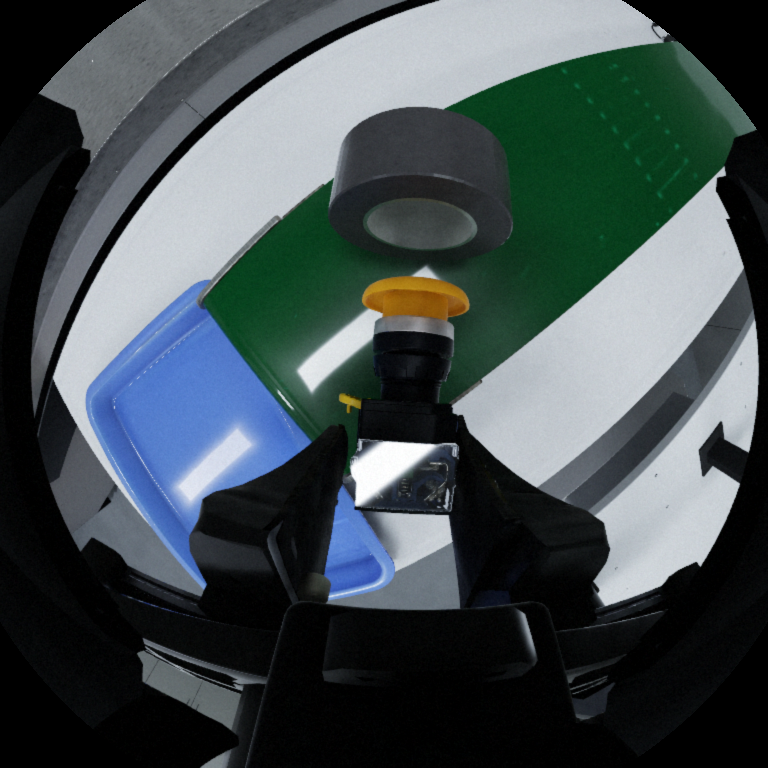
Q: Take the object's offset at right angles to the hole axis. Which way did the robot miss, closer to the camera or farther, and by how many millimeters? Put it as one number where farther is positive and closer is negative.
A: +4 mm

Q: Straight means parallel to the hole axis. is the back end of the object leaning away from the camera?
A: no
